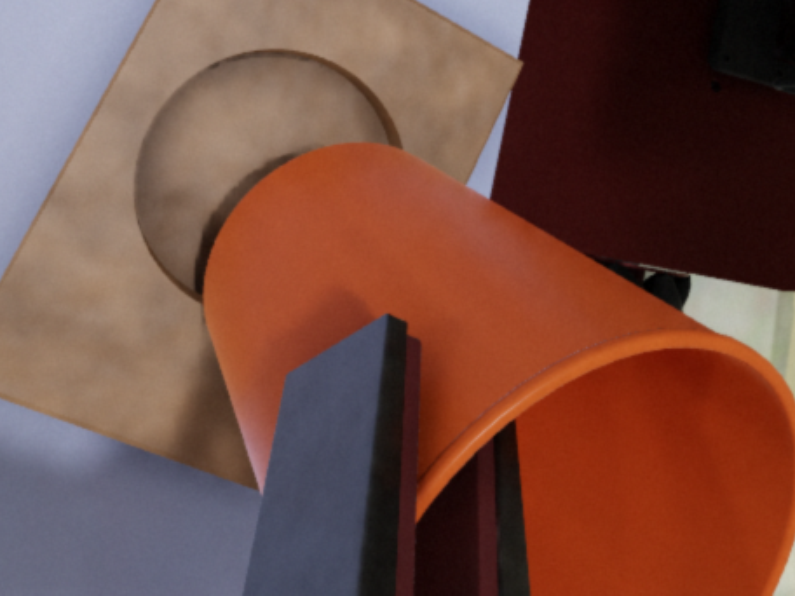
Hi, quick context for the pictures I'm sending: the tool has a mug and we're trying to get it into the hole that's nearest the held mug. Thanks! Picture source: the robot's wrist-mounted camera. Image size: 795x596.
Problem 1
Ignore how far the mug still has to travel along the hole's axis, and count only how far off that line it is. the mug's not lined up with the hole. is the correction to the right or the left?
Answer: to the left

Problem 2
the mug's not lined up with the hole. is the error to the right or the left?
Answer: to the right

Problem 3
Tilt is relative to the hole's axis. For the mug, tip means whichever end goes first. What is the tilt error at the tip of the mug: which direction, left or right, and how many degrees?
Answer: Left, 8°

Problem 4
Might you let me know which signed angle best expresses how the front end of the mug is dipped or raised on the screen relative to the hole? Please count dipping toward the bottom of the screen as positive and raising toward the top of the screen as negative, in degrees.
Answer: -16°

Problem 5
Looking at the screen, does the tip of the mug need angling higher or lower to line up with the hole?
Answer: Lower

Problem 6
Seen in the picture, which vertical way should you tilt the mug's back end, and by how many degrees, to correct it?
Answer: Up, 16°

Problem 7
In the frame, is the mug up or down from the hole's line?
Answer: It's down from the line in the frame.

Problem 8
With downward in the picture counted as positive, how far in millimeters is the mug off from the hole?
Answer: +20.4 mm

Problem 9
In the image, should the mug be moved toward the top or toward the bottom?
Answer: Top
